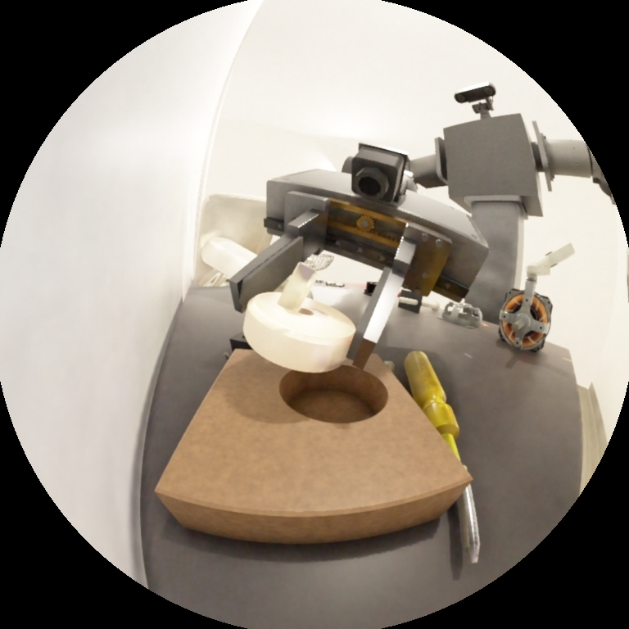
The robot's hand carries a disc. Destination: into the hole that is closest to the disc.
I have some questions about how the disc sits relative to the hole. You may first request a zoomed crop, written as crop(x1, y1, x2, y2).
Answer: crop(130, 190, 450, 510)
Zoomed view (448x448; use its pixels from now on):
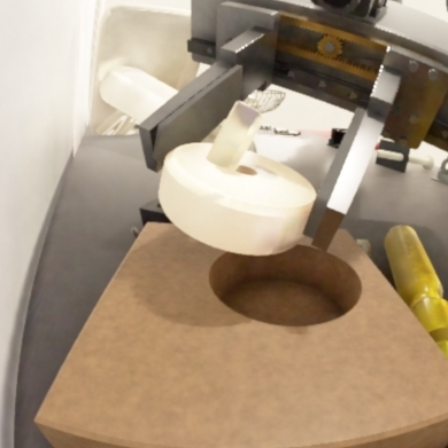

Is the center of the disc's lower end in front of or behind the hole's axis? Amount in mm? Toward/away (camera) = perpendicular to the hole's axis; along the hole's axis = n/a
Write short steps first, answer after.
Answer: Bottom at [232, 210], hole at [286, 275]
Gap along the axis ≈ 16.4 mm
Pushed straight in, it lands at [230, 262]
Its miss has a component of 8.9 px away from the viewer
Scale that way ≈ 1.81 px/mm
Offset = 8.9 / 1.81 = 4.9 mm
So: Behind, 4.9 mm

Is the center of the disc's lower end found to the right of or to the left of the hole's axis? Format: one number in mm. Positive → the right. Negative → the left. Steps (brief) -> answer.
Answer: Bottom at [232, 210], hole at [286, 275]
Gap along the axis ≈ 16.4 mm
Pushed straight in, it lands at [230, 262]
Its miss has a component of 56.3 px to the left
Scale that way ≈ 3.54 px/mm
Offset = 56.3 / 3.54 = 15.9 mm
So: -15.9

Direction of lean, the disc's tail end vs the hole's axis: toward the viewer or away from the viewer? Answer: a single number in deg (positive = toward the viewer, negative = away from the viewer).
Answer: 5

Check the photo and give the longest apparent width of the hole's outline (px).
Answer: 154 px

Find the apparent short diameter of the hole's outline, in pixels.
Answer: 83 px

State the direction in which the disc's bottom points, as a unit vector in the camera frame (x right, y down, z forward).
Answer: [-0.29, 0.90, 0.32]

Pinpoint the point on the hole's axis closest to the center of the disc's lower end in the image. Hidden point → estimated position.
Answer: [292, 222]

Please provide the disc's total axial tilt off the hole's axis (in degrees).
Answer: 14°
